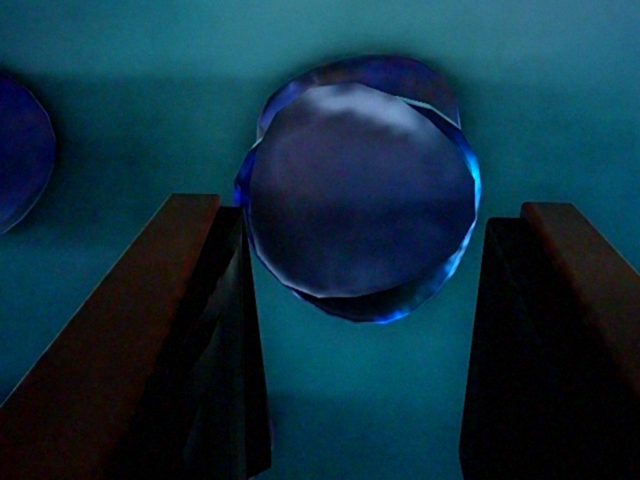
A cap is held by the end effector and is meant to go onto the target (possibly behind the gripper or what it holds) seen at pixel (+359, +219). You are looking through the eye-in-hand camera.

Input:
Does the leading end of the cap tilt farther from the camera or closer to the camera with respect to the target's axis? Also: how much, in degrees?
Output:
0°
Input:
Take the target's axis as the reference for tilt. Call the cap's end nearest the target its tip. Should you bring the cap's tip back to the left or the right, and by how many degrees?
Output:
The right, 2°
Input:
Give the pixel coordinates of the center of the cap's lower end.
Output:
[355, 196]
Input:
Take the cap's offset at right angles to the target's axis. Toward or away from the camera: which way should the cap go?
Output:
Away from the camera
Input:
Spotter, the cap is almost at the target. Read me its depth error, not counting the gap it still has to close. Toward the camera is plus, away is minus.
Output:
+3.4 mm
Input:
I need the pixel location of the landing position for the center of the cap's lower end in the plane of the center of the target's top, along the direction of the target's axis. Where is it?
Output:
[356, 185]
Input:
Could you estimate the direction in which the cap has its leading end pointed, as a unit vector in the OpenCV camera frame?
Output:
[0.03, -0.43, 0.90]
